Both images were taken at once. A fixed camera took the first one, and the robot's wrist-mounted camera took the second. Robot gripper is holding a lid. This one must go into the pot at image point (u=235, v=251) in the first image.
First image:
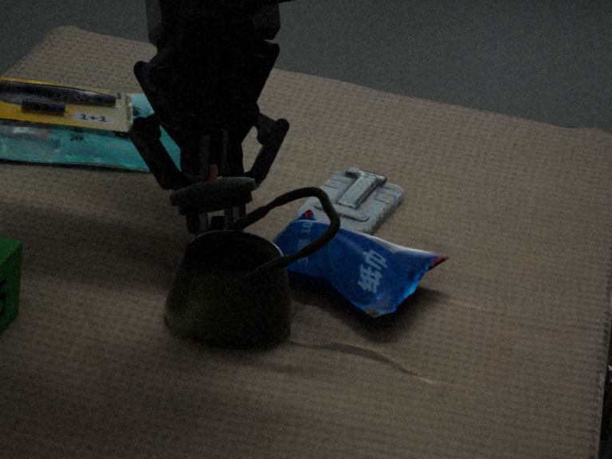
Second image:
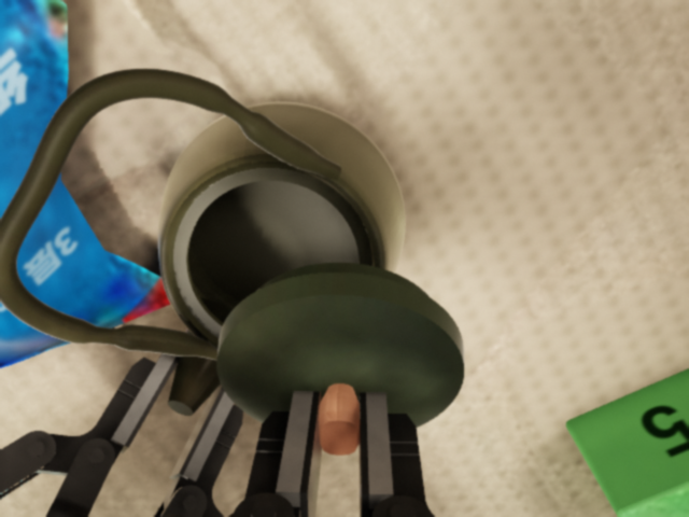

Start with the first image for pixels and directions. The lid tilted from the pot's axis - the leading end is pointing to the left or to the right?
right
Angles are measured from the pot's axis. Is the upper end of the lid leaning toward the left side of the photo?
Yes
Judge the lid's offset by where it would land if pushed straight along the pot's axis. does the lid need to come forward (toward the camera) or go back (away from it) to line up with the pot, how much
back, 14.7 mm
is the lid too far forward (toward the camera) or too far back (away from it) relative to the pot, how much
too far forward, 14.7 mm
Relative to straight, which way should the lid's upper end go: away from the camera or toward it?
Its upper end should go toward the camera.
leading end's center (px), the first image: (215, 207)
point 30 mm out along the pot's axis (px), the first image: (239, 217)
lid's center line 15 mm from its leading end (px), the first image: (212, 187)
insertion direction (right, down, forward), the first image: [-0.12, 0.89, 0.45]
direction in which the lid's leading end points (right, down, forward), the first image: [0.19, 0.97, 0.12]
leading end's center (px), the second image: (341, 333)
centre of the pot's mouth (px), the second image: (272, 269)
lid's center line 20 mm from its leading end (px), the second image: (339, 393)
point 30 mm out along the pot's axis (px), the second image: (262, 303)
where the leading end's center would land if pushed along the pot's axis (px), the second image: (341, 279)
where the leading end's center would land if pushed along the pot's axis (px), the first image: (210, 257)
